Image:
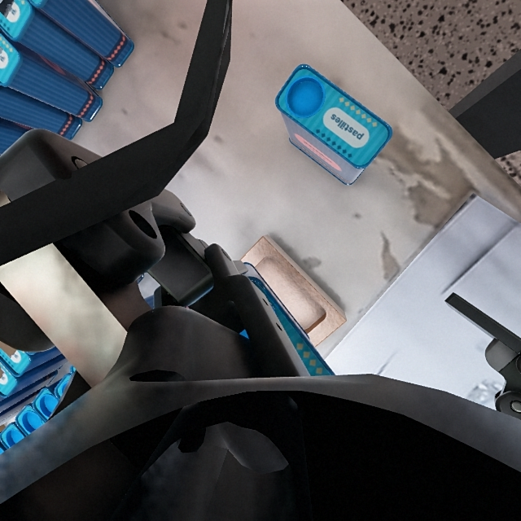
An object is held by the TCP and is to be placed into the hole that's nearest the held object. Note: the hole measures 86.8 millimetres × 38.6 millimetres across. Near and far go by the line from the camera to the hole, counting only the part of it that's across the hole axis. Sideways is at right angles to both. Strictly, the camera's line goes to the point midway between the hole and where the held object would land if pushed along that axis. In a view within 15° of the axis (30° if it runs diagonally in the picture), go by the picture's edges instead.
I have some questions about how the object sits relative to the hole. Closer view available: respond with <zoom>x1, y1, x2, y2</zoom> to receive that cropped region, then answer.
<zoom>130, 220, 340, 430</zoom>
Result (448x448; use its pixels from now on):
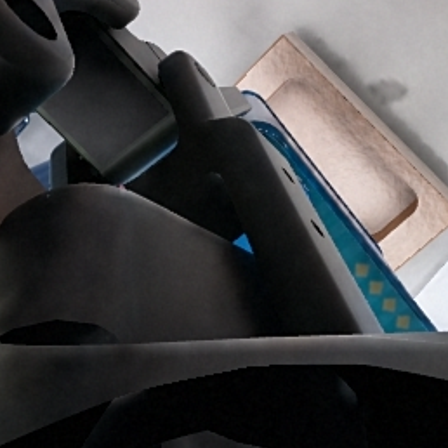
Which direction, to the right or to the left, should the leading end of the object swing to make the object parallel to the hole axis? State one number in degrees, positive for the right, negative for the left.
12
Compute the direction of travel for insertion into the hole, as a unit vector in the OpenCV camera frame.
[0.21, -0.13, 0.97]
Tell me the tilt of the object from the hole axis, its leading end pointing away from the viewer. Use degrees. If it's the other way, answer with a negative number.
11
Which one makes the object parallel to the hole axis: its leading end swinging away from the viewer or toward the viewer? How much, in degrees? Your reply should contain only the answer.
11° toward
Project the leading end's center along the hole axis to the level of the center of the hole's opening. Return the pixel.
(315,150)
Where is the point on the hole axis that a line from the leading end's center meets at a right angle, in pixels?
(304,219)
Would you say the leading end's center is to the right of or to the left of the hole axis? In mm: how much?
9.4 mm left
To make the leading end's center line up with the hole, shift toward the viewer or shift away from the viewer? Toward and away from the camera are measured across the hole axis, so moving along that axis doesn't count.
Away
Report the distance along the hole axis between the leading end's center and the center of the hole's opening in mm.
Unclear at this size: roughly 53 to 83 mm. A closer look would help.
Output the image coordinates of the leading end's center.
(283,202)
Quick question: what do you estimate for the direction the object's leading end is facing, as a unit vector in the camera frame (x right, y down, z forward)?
[-0.07, -0.06, 1.00]
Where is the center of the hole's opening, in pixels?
(331,163)
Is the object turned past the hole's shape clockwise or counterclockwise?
clockwise
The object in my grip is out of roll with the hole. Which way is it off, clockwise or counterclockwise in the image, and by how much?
Clockwise, by 7°.
